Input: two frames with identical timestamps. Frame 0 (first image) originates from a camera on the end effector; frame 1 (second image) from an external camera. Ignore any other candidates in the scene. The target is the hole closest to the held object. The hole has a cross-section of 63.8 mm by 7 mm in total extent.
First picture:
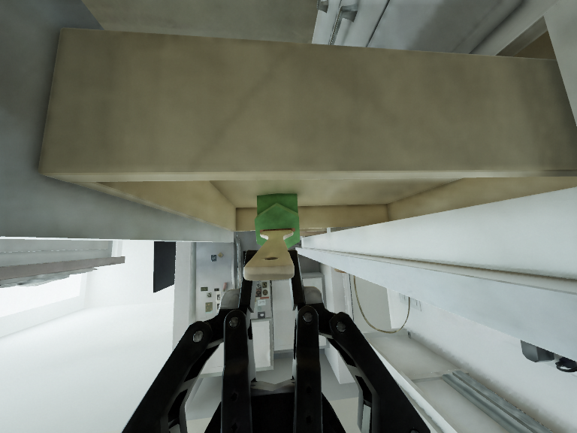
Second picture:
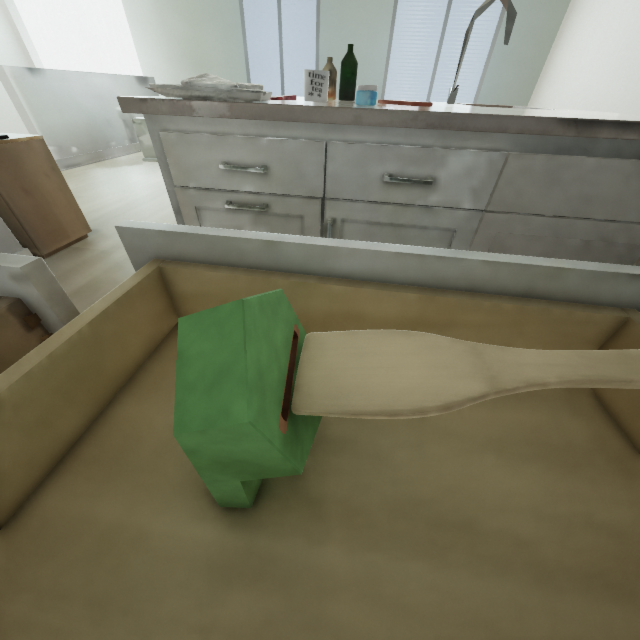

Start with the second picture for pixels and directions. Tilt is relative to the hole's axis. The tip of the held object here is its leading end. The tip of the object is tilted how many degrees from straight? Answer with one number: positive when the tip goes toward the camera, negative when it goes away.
+8.4°
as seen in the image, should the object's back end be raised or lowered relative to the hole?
it should be raised.
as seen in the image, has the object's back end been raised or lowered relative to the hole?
it's been lowered.
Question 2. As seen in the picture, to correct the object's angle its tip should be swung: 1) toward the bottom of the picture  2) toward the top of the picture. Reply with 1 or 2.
1
